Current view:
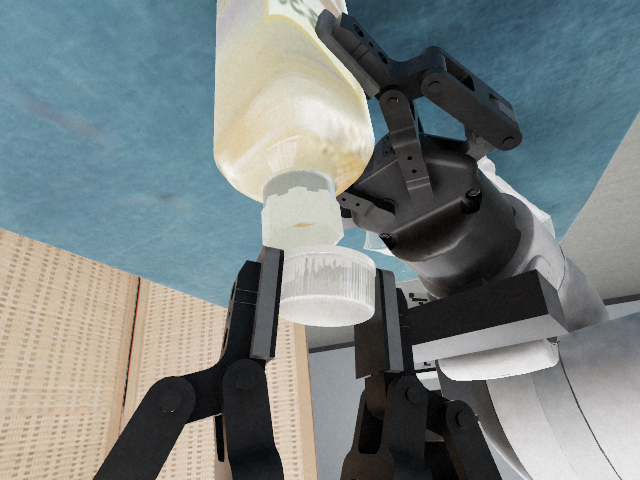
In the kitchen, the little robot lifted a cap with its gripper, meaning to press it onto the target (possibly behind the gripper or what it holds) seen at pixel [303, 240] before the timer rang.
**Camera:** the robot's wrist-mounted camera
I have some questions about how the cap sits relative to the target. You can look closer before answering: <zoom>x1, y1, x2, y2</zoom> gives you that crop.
<zoom>230, 180, 420, 370</zoom>
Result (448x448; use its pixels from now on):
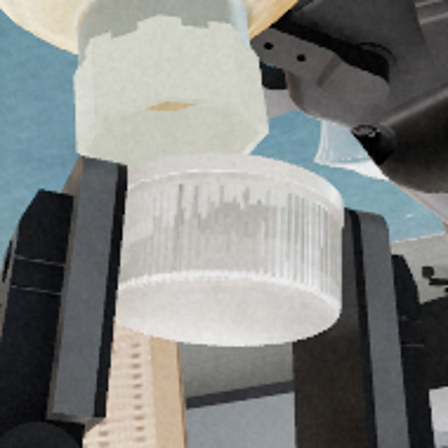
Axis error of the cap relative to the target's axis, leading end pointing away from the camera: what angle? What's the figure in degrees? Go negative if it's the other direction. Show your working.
Leading end at (225, 205)
10 mm back along its center line: (222, 265)
If it were straight, that would be at (231, 266)
The difference has a component of 0.9 px toward the camera
At about 1.93 px/mm, that's 0.9 / 1.93 = 0.5 mm
Its rear end leans asin(0.5 / 10) = 3° that way, so its leading end points away from the camera
So: +3
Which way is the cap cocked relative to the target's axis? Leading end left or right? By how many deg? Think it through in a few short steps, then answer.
Leading end at (225, 205)
10 mm back along its center line: (222, 265)
If it were straight, that would be at (231, 266)
The difference has a component of 9.4 px left
At about 6.56 px/mm, that's 9.4 / 6.56 = 1.4 mm
Its rear end leans asin(1.4 / 10) = 8° that way, so its leading end points right
So: right, 8°
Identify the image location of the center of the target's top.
(172, 142)
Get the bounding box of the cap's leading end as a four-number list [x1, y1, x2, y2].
[108, 151, 343, 247]
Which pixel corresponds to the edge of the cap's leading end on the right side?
(342, 208)
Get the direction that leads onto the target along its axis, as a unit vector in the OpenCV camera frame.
[-0.10, -0.90, 0.42]
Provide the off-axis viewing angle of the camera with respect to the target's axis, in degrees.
65°
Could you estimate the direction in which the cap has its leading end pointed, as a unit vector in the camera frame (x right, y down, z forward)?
[0.05, -0.88, 0.47]
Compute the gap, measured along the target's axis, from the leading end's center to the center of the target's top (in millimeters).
11.8 mm
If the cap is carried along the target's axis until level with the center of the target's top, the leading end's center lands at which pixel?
(217, 138)
